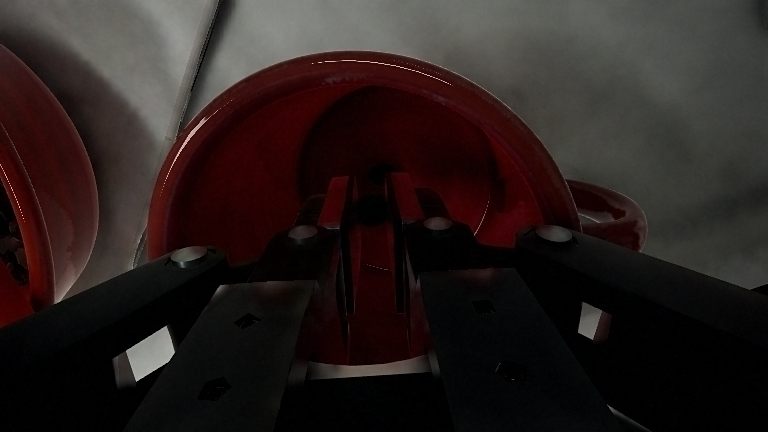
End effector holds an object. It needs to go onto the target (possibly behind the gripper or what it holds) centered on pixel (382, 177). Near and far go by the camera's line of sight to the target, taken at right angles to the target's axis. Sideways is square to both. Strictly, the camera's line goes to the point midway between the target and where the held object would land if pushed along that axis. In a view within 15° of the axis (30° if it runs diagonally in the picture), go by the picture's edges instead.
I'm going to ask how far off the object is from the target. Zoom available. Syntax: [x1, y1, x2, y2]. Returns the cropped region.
[340, 130, 440, 230]
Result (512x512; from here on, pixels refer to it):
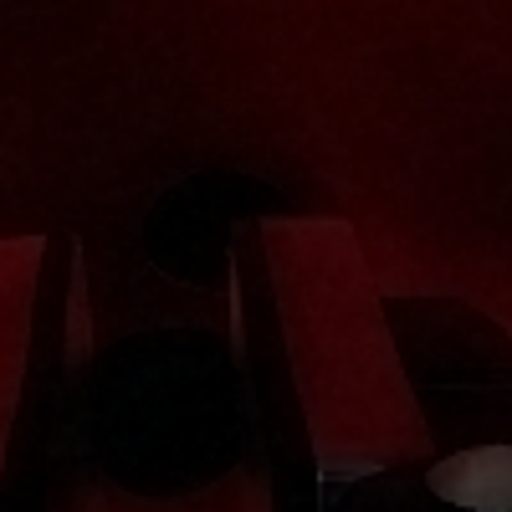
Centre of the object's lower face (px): [171, 400]
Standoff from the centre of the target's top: 34.4 mm

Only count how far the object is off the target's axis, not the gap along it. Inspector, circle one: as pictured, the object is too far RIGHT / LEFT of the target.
Right

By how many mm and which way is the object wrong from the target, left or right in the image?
2.2 mm right
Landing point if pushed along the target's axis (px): [248, 244]
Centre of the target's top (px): [216, 241]
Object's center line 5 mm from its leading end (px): [165, 416]

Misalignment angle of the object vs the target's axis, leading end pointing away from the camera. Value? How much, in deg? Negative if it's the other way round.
11

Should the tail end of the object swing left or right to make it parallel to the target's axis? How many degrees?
0°
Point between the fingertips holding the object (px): [168, 416]
